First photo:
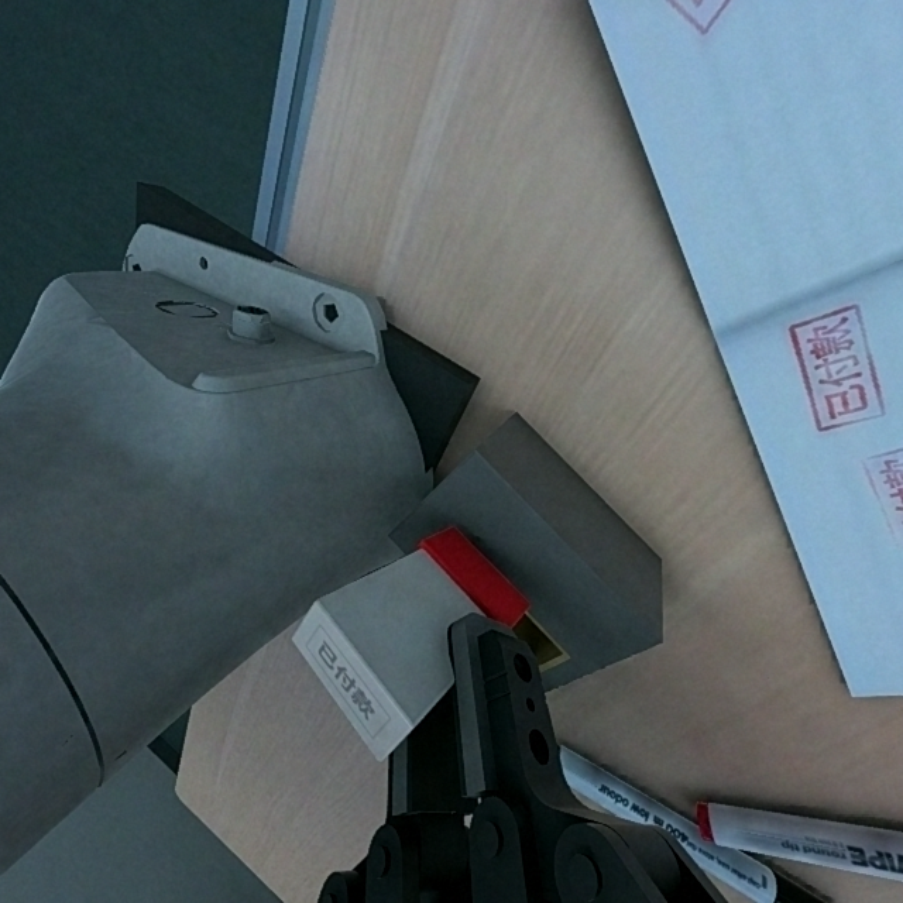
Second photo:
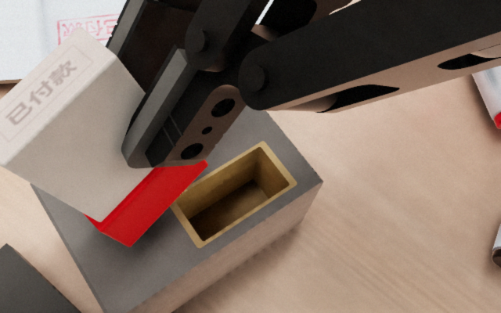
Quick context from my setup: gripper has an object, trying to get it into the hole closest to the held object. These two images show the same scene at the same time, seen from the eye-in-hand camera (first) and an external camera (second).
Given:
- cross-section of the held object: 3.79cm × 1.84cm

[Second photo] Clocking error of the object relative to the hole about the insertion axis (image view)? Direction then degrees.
CCW 11 deg
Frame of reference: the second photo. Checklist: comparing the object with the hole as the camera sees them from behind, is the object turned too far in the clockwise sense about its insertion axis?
No
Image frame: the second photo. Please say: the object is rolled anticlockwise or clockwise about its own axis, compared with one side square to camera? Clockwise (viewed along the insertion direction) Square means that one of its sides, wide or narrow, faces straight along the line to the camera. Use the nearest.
clockwise
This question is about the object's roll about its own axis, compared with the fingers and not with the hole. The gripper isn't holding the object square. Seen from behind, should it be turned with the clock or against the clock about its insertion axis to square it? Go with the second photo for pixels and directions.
It should be turned with the clock.
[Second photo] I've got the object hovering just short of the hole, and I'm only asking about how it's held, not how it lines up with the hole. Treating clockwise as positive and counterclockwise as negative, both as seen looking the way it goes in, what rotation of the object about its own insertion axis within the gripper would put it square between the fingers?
16°
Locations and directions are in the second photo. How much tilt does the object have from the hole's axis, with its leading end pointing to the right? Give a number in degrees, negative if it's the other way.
16
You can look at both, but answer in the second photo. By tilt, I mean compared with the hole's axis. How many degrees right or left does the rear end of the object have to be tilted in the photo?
16° right.
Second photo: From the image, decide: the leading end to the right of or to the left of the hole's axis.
left
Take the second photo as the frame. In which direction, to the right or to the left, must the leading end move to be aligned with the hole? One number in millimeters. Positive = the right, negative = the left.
28
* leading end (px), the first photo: (476, 580)
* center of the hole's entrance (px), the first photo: (510, 625)
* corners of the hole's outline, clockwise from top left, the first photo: (461, 599), (491, 577), (563, 654), (528, 671)
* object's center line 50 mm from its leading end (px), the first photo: (390, 645)
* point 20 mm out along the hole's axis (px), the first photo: (493, 664)
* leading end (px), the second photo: (153, 189)
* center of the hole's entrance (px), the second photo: (232, 191)
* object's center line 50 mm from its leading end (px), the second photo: (78, 124)
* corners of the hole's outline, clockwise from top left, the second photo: (173, 199), (260, 146), (290, 184), (202, 242)
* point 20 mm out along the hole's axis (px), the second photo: (235, 169)
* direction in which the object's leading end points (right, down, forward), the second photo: [0.20, 0.39, 0.90]
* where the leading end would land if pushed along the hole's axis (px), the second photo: (156, 200)
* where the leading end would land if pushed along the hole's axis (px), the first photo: (486, 563)
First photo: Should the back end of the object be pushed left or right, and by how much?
Right, 10°
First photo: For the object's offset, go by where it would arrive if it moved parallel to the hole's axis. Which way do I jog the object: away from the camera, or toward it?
away
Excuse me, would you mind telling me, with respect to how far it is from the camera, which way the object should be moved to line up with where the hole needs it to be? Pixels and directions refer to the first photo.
Farther from the camera
